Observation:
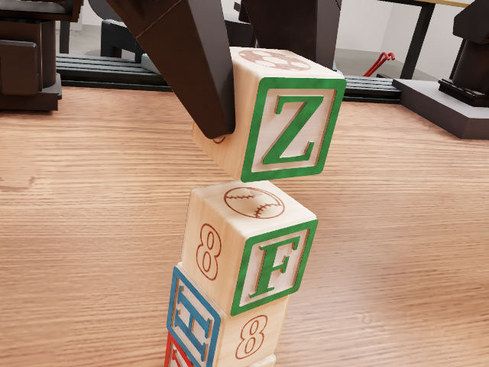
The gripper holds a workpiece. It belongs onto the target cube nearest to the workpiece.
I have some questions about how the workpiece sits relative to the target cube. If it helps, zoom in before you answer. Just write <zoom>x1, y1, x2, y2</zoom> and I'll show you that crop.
<zoom>80, 0, 360, 280</zoom>
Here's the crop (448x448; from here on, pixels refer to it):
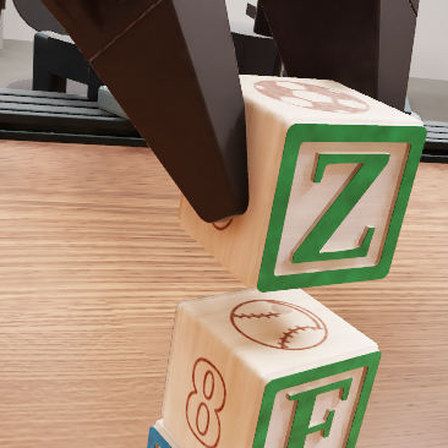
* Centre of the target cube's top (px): x=279, y=322
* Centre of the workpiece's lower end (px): x=279, y=252
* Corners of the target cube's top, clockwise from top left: x=174, y=300, x=290, y=278, x=386, y=345, x=264, y=380
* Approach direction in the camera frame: [-0.16, 0.88, 0.45]
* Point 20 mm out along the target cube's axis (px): x=298, y=228
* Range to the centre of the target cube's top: 15.3 cm
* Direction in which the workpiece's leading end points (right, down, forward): [-0.18, 0.88, 0.44]
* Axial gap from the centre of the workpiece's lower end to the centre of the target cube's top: 14.0 mm
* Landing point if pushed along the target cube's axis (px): x=267, y=316
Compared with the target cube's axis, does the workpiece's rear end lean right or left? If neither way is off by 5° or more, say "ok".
ok
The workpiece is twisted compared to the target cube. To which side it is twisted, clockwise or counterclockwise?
Clockwise
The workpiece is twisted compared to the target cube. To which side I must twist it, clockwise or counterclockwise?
Counterclockwise
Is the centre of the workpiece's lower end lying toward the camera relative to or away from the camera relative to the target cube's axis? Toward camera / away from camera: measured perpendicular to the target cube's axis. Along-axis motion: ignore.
Away
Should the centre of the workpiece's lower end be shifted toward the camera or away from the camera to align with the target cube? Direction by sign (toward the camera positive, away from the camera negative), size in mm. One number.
1.7
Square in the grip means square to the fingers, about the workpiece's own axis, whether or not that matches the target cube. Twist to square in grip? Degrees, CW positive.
-6°
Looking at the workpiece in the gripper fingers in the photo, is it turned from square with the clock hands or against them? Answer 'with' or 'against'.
with
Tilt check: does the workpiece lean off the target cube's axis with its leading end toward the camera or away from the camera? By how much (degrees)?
1° toward
